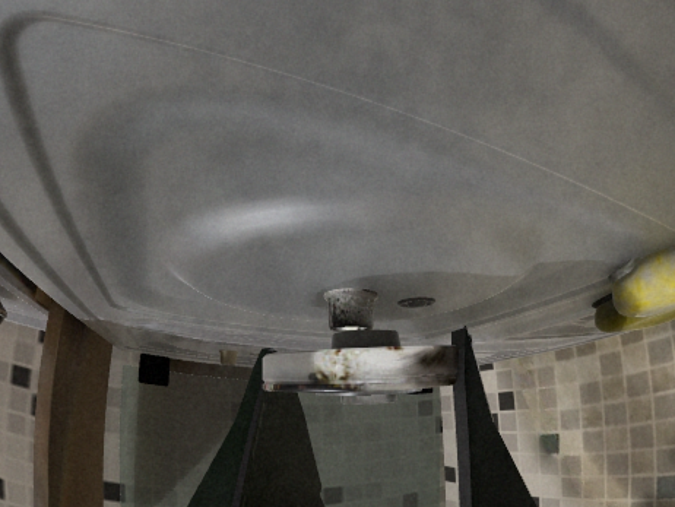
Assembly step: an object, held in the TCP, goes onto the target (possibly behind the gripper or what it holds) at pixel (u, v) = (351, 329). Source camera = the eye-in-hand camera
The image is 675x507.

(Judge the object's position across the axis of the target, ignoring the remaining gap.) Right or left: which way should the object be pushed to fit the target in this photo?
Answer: It should be pushed to the left.

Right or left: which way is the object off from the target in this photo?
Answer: It's off to the right.

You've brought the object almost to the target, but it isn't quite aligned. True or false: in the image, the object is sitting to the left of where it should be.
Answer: False
